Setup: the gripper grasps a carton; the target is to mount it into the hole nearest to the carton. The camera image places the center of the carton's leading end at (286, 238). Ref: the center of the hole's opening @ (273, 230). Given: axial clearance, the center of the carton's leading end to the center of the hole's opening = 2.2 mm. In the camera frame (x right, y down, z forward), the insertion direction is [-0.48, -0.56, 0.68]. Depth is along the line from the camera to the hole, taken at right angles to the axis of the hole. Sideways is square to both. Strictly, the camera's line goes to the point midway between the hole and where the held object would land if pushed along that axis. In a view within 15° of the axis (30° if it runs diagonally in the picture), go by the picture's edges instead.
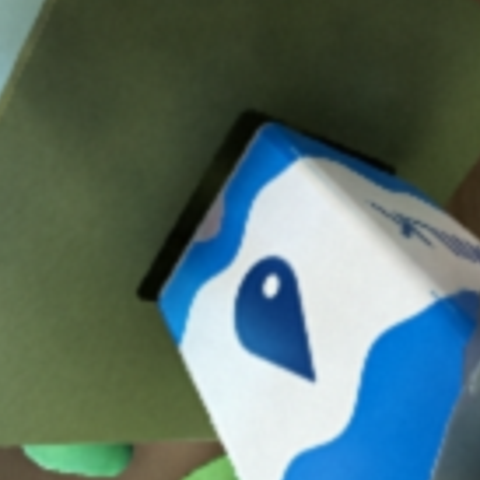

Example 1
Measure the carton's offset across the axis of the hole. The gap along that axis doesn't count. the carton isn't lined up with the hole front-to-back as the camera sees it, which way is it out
back, away from the camera
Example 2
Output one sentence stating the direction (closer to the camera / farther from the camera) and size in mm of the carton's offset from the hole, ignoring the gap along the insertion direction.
The carton is 1.5 mm farther from the camera.
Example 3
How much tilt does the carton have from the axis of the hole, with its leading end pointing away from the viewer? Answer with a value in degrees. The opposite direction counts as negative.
+5
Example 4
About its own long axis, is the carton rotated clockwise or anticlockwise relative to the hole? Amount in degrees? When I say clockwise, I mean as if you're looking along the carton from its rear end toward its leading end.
Clockwise, 1°
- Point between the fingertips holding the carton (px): (461, 454)
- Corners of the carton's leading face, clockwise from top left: (257, 117), (406, 183), (307, 331), (150, 300)
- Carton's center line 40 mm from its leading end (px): (407, 390)
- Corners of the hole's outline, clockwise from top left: (244, 105), (400, 168), (294, 321), (129, 299)
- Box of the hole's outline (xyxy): [129, 105, 400, 321]
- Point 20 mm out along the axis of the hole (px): (327, 300)
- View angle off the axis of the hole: 48°
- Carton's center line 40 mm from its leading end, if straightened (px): (411, 401)
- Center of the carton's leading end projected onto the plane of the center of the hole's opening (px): (280, 231)
